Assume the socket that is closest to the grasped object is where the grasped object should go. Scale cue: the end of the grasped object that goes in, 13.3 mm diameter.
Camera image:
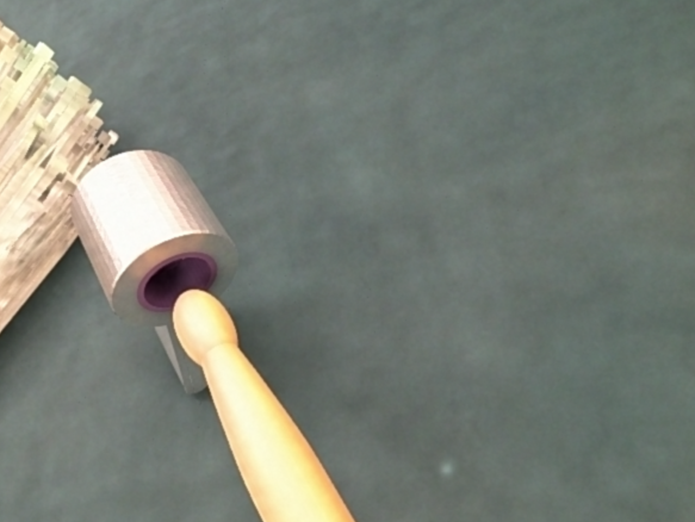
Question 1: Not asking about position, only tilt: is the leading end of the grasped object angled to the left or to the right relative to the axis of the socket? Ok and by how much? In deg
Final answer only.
1° right

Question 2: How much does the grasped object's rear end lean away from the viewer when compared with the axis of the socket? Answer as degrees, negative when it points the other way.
-2

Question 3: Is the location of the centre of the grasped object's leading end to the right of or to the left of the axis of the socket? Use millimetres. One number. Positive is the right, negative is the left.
+0.4

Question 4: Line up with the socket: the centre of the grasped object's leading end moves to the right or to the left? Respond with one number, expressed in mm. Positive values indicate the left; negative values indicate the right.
+0.4

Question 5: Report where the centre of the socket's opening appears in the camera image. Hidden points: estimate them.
[178, 283]

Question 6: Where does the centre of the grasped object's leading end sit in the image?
[187, 295]

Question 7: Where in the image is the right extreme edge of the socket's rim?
[210, 266]

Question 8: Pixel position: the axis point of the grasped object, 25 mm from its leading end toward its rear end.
[229, 373]

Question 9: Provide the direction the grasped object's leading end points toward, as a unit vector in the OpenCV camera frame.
[-0.47, -0.73, 0.50]

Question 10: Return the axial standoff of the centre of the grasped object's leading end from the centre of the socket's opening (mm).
4.3

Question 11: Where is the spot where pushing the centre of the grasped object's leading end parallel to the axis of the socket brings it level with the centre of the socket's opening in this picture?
[180, 283]
